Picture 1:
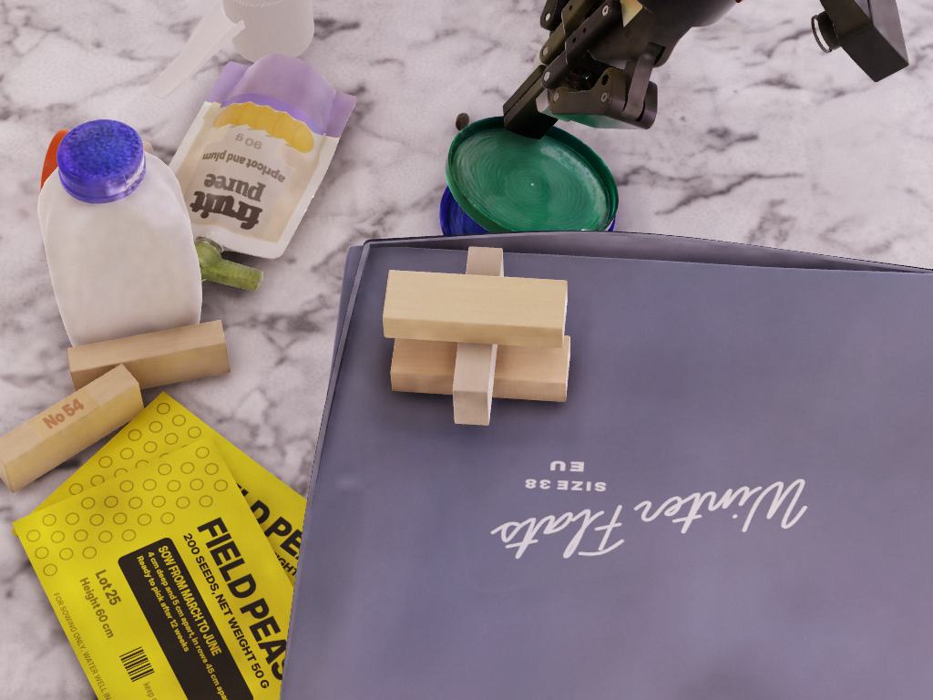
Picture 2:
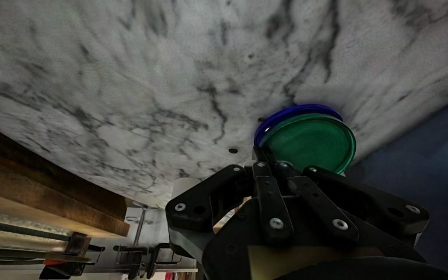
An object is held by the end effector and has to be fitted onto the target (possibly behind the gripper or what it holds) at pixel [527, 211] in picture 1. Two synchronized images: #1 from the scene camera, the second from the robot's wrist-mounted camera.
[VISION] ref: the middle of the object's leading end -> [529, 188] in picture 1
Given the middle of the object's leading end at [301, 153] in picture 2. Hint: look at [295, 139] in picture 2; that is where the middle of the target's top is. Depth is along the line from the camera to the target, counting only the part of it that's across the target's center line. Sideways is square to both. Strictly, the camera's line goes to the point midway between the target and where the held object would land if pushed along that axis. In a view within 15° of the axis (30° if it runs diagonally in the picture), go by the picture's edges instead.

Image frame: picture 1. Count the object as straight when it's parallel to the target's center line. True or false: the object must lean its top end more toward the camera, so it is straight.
True
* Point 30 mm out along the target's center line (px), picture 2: [304, 164]
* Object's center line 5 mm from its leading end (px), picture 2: [302, 157]
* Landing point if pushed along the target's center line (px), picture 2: [296, 138]

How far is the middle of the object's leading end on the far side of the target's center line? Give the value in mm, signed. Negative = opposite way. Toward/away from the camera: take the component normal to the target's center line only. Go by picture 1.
0
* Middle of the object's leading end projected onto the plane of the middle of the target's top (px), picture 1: [530, 211]

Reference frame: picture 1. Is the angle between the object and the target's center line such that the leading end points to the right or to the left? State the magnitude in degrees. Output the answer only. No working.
18° left

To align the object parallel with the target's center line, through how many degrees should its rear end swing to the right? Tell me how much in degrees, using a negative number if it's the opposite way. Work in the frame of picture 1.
-18
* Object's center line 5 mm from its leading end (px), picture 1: [532, 181]
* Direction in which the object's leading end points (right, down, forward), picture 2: [0.10, -0.57, 0.82]
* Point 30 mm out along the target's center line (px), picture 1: [526, 174]

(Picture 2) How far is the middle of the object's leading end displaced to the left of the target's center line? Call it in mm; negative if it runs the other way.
-1
